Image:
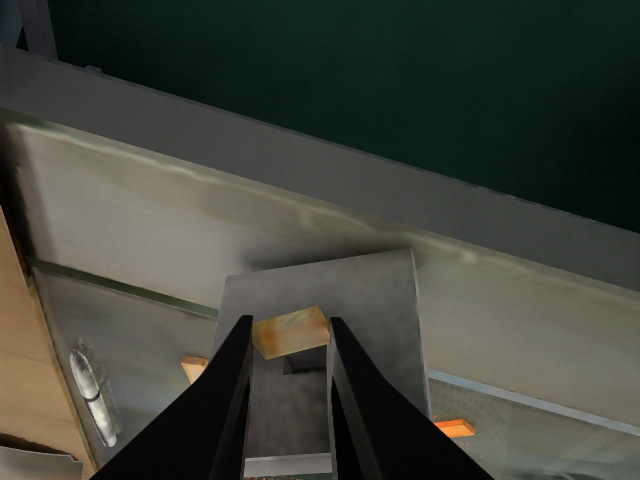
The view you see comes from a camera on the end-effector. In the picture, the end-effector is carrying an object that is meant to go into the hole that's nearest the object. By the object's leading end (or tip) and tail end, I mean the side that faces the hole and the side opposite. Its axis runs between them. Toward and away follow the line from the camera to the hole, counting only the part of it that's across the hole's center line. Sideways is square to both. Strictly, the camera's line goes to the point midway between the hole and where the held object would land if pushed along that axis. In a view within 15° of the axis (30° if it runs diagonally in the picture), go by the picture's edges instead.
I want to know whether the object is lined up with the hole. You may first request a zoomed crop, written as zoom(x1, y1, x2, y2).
zoom(210, 240, 400, 430)
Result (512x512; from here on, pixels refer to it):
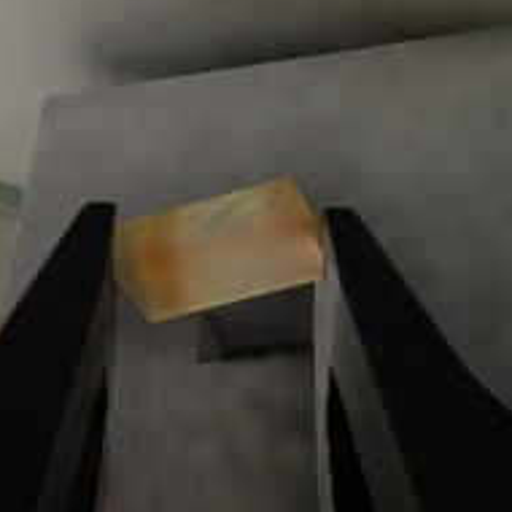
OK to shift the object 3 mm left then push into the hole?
No. That move goes the wrong way. Tilt the object's tail end 4 deg right, pivoting on its leading end. Turn it 6 deg clockwise, as seen from its tail end. Shift the object 3 mm right. Then push it straight in.
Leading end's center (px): (241, 284)
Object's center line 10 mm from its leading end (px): (202, 230)
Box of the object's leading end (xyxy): [150, 246, 335, 322]
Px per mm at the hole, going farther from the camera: 8.1
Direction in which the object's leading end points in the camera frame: [0.33, 0.64, 0.69]
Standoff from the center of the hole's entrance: 12 mm
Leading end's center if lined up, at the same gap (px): (264, 265)
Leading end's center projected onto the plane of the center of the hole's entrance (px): (275, 346)
